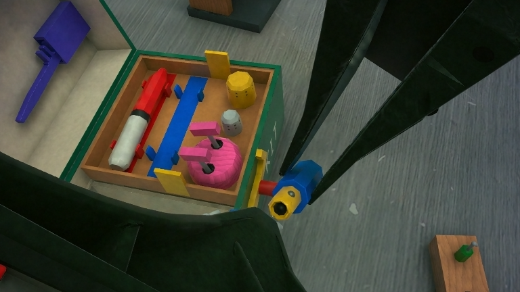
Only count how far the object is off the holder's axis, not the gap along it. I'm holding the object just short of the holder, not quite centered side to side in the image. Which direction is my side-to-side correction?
Leftward.
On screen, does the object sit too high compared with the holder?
No
